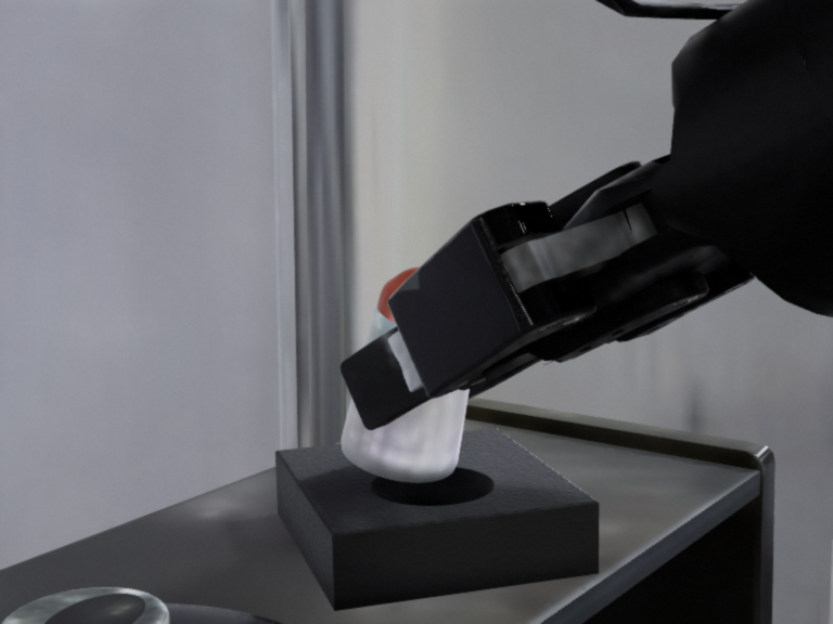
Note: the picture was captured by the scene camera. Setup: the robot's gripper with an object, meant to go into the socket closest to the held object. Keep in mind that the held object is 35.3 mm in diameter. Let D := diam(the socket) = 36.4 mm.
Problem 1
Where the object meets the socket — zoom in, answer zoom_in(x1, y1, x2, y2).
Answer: zoom_in(230, 260, 570, 600)
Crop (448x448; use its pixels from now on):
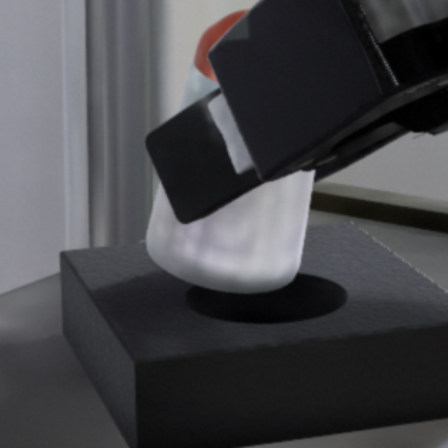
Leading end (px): (221, 257)
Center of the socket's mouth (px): (266, 296)
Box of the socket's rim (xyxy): [184, 271, 348, 323]
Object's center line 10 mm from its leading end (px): (229, 218)
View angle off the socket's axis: 72 degrees
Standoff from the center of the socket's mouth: 6.4 mm
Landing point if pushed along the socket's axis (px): (222, 284)
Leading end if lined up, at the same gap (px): (265, 268)
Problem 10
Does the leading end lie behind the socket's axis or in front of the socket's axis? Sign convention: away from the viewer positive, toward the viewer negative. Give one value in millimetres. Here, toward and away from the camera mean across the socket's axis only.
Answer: 8.8
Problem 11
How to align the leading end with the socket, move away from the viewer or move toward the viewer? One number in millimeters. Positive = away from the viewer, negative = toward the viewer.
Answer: -8.8
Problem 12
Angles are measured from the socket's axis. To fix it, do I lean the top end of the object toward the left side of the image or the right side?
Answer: Left side
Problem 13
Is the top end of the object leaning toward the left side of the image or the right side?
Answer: Right side
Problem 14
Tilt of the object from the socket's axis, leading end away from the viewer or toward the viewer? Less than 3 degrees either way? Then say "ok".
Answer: Away
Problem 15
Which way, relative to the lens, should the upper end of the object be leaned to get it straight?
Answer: Away from the lens
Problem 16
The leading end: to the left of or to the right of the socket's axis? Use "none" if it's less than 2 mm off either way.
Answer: Left
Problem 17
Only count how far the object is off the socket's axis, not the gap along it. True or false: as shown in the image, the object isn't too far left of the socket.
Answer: False
